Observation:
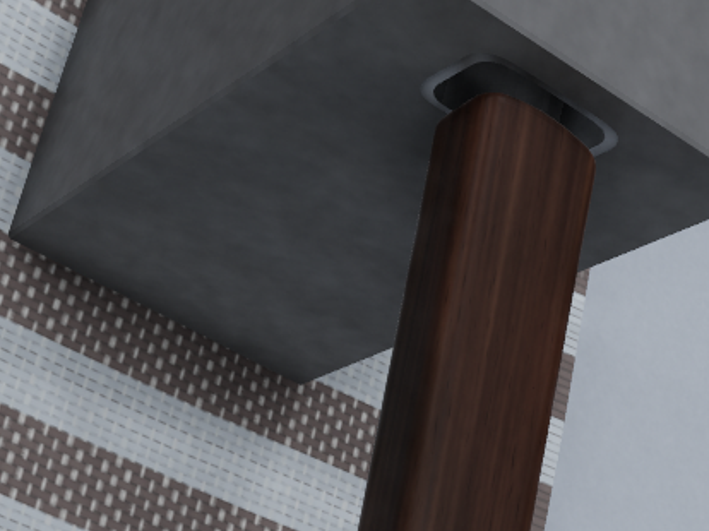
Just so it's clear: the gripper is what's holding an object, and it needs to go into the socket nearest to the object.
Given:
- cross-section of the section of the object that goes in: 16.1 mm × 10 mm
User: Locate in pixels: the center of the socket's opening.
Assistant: [519, 114]
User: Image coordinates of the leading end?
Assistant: [519, 128]
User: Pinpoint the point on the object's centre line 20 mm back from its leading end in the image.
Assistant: [488, 292]
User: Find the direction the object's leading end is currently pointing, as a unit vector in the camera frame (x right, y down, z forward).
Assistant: [0.19, -0.88, 0.45]
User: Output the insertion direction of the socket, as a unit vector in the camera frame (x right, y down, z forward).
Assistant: [0.22, -0.90, 0.38]
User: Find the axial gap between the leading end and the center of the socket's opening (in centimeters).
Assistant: 0.3
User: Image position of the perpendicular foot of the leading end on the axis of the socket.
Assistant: [513, 140]
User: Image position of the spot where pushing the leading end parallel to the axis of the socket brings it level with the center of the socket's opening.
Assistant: [525, 102]
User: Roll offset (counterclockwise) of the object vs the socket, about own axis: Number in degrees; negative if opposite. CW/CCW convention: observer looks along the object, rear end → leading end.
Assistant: 0
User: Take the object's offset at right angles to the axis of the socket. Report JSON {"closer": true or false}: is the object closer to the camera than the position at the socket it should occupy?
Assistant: {"closer": true}
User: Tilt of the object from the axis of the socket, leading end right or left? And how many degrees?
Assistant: 2° left
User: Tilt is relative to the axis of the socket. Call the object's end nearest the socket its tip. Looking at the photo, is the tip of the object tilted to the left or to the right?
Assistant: To the left.
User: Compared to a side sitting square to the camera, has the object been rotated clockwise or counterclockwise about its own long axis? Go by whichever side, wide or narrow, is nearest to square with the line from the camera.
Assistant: Clockwise
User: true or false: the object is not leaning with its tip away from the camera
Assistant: false
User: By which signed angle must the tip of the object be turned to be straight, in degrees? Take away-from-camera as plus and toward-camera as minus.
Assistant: -4°
